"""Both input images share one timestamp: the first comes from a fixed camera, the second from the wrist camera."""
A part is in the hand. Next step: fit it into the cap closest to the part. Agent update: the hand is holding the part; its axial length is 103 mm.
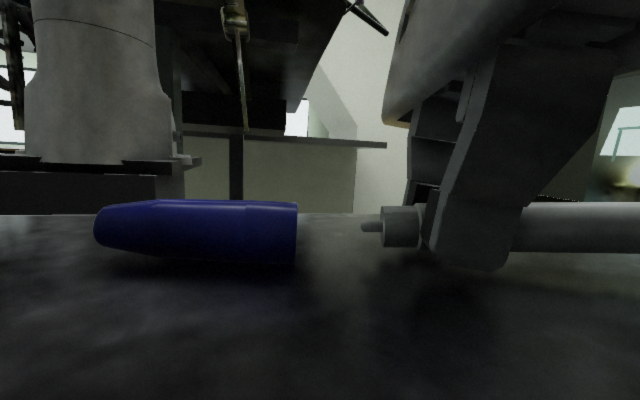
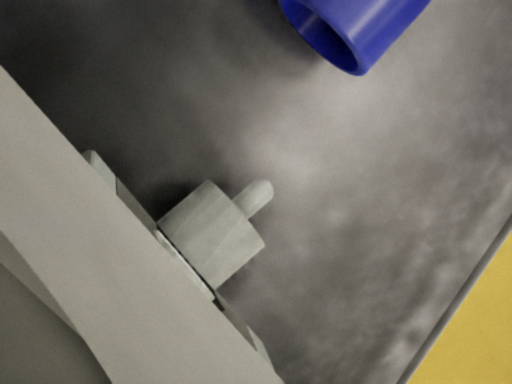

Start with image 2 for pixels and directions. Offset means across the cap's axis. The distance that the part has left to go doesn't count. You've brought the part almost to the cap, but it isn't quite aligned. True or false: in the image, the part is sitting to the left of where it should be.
False

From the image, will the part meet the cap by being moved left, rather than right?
Yes

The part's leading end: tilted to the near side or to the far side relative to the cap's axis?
Far side

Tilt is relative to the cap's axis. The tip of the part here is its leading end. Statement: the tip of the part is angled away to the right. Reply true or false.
true

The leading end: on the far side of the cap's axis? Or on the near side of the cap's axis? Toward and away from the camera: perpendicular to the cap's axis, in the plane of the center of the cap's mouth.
Far side

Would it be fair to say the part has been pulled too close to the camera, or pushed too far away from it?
pushed

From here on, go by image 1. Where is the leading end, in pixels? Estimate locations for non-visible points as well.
x=360, y=226

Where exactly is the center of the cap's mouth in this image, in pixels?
x=296, y=232

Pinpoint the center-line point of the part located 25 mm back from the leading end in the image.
x=436, y=226

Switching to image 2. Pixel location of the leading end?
x=270, y=183

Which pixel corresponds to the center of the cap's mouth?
x=320, y=36

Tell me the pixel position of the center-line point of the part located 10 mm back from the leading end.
x=222, y=224

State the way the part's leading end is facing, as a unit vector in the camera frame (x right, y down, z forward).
[0.75, -0.64, 0.15]

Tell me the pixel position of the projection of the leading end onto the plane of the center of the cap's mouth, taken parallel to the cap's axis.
x=360, y=83

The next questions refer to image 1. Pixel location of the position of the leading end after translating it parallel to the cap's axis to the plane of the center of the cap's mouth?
x=296, y=223

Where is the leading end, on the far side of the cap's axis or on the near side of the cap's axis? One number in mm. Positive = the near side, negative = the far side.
-10.0

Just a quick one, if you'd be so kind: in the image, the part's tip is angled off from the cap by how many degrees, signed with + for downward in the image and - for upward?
+2°

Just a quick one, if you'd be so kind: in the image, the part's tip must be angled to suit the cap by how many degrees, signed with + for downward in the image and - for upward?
-2°
